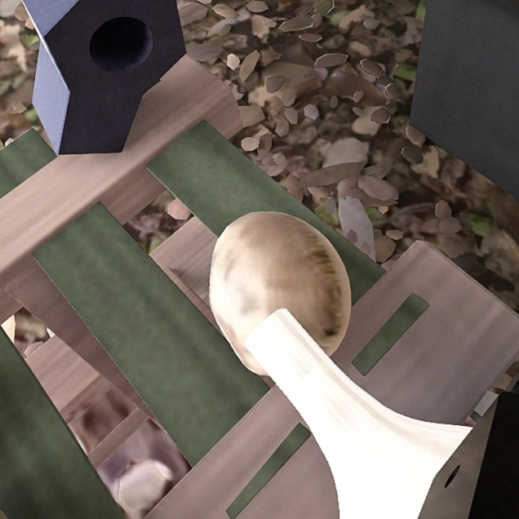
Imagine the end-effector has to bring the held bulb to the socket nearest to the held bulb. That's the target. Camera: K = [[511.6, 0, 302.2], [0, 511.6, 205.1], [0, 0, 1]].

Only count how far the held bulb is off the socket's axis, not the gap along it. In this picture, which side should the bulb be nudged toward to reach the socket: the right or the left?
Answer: It should be nudged toward the right.
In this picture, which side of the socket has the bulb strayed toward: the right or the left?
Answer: It has strayed toward the left.
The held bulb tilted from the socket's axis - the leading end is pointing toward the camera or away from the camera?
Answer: Toward
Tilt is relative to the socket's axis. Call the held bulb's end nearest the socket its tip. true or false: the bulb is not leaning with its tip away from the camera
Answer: true
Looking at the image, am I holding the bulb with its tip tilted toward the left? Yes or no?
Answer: Yes
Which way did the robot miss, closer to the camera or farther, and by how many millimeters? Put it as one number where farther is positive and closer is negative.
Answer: -2.6 mm
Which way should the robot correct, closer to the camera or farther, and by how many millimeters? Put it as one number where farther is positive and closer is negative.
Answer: +2.6 mm
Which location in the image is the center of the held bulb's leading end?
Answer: (263, 324)
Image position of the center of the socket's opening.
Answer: (122, 45)
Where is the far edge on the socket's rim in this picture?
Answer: (135, 68)
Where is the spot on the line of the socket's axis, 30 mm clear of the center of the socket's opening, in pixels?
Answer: (163, 109)
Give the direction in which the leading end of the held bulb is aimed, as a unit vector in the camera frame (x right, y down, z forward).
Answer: [-0.67, -0.70, 0.24]
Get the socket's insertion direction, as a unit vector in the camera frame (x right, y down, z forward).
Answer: [-0.53, -0.72, 0.45]
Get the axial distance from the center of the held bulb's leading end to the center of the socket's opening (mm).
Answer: 97.5 mm
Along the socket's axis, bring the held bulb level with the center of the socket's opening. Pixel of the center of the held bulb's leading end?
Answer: (96, 50)
